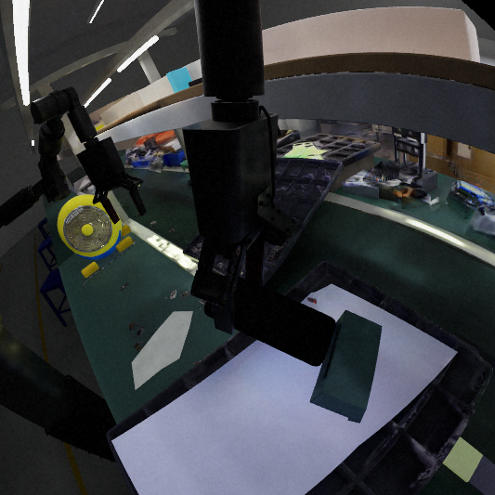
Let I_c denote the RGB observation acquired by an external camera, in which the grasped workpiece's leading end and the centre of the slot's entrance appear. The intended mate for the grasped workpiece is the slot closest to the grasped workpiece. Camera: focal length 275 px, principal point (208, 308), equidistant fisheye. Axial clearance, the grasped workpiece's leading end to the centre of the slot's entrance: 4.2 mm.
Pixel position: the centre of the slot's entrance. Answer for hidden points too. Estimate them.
(332, 350)
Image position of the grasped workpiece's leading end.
(329, 343)
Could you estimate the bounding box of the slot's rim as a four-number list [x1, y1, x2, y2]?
[322, 322, 341, 380]
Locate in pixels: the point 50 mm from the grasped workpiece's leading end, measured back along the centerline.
(292, 325)
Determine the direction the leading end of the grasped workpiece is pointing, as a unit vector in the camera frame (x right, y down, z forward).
[0.86, 0.40, -0.32]
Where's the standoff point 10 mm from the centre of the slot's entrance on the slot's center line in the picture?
(325, 347)
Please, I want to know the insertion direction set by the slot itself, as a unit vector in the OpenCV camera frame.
[0.89, 0.38, -0.25]
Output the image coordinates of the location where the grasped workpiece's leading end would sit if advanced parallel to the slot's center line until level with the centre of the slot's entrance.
(332, 344)
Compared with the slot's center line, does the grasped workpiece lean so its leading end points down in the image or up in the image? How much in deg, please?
Down, 2 deg
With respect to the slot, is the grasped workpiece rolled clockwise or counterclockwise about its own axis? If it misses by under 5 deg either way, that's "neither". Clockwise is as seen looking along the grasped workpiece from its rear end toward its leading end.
Counterclockwise
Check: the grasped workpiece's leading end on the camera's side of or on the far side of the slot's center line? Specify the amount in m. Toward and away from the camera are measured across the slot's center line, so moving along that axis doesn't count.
Can't tell exactly from this view: probably between 0.0010 m to the camera's side and 0.0210 m to the far side. I'd look again from closer, or from another side.
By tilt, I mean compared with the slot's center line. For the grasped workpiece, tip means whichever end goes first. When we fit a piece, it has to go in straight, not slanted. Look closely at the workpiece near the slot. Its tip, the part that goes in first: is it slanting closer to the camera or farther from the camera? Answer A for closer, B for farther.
A
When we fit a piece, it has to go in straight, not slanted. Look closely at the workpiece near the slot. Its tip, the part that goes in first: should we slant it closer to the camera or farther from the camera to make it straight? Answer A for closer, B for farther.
B
